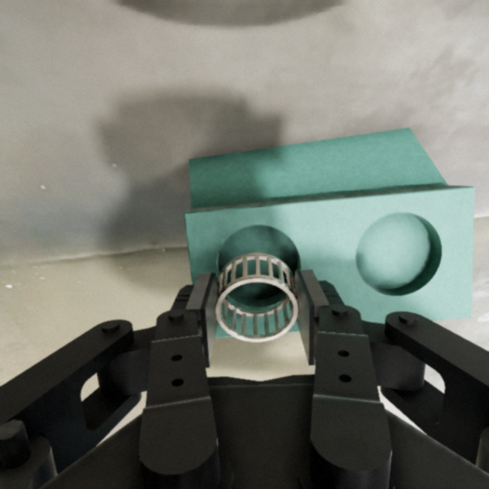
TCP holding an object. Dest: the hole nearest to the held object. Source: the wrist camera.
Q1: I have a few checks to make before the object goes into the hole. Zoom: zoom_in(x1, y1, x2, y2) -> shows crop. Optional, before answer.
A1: zoom_in(170, 180, 350, 360)
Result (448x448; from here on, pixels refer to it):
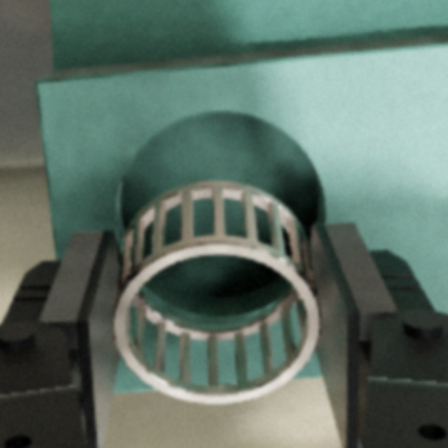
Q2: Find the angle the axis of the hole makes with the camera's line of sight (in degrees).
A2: 14
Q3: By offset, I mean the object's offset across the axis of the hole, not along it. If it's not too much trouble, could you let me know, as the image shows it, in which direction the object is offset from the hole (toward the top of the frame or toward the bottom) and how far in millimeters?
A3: Toward the bottom of the frame, 6.2 mm
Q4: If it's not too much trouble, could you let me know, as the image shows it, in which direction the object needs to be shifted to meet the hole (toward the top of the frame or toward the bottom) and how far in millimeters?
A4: Toward the top of the frame, 6.2 mm
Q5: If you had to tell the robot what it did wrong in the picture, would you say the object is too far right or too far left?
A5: I'd say it's too far left.
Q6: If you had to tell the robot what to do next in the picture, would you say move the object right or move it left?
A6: I'd say move it right.
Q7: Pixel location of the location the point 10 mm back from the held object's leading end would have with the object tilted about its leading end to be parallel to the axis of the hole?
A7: x=215, y=277
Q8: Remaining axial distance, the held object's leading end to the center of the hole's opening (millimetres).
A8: Unclear from nearly end-on: about 5 to 23 mm. A side view would help.
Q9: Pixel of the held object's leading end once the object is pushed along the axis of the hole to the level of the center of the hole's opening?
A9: x=213, y=249
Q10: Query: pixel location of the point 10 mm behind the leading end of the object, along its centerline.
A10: x=215, y=296
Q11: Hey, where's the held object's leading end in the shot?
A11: x=214, y=260
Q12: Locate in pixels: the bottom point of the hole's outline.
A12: x=219, y=316
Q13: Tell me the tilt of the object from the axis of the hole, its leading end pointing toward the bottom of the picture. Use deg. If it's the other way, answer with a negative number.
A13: -20
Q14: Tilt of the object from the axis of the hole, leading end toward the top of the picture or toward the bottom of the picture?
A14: up
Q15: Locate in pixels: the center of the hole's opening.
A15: x=220, y=215
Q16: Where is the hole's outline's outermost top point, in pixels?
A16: x=221, y=110
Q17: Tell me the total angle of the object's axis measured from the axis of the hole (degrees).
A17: 20
